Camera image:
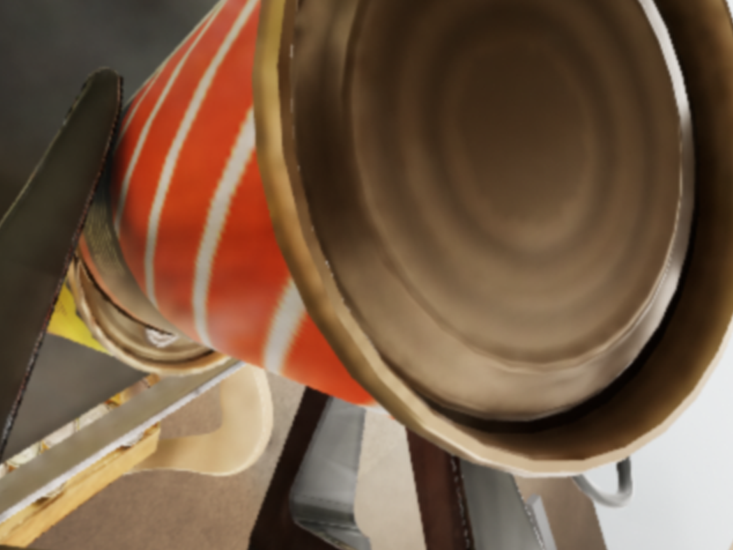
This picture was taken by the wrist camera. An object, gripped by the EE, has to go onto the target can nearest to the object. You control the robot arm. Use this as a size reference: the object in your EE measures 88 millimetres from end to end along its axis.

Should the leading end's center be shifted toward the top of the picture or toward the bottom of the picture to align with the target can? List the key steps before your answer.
Leading end at x=194, y=211, target can at x=187, y=256
Gap along the axis ≈ 7.2 mm
Pushed straight on, it lands at x=179, y=213
Its miss has a component of 43.5 px toward the top of the picture
Scale that way ≈ 4.38 px/mm
Offset = 43.5 / 4.38 = 9.9 mm
So: down
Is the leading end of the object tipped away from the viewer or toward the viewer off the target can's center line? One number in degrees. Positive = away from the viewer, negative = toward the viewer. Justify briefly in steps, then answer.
If it were straight, the object would be seen about 29° from end-on
It's seen about 20° from end-on
Its back end leans 29 - 20 = 9° toward the viewer, so its leading end points away from the viewer
So: 9
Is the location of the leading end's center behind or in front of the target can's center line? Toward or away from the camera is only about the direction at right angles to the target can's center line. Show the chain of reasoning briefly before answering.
Leading end at x=194, y=211, target can at x=187, y=256
Gap along the axis ≈ 7.2 mm
Pushed straight on, it lands at x=179, y=213
Its miss has a component of 4.8 px toward the viewer
Scale that way ≈ 3.9 px/mm
Offset = 4.8 / 3.9 = 1.2 mm
So: in front
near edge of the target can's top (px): x=69, y=269
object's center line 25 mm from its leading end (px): x=241, y=200
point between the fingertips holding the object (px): x=267, y=157
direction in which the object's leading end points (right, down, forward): [-0.40, 0.06, 0.91]
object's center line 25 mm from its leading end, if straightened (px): x=259, y=201
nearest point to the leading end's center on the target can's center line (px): x=202, y=256
